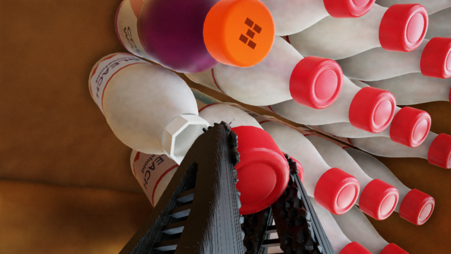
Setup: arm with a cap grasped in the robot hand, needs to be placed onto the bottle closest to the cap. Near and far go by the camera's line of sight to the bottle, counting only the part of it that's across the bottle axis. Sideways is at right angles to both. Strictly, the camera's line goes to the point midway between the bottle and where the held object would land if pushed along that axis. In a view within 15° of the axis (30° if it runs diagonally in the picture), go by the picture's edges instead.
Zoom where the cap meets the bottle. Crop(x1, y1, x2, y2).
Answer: crop(130, 60, 290, 220)
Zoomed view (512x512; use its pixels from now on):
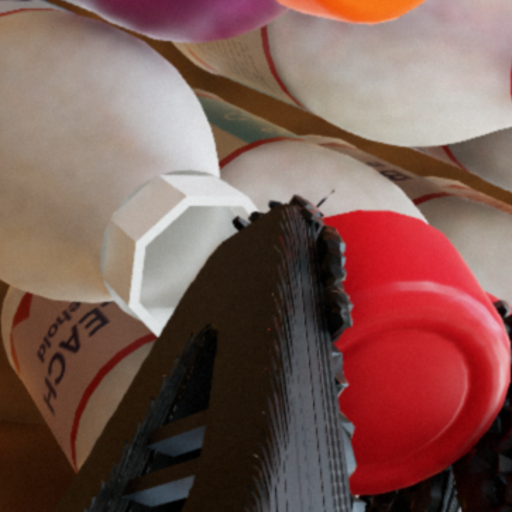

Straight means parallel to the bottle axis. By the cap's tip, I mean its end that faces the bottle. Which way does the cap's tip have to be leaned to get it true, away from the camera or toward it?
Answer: Toward

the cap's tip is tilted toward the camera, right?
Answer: no

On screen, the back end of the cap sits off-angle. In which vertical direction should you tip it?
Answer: Up
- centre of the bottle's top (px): (207, 272)
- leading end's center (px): (350, 320)
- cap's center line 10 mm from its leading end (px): (376, 374)
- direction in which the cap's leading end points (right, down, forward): [-0.24, -0.49, 0.84]
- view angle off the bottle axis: 32°

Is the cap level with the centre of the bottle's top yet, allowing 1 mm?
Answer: no
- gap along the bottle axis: 0.031 m
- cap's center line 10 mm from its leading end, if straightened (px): (400, 355)
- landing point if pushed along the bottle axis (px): (235, 236)
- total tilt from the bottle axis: 19°
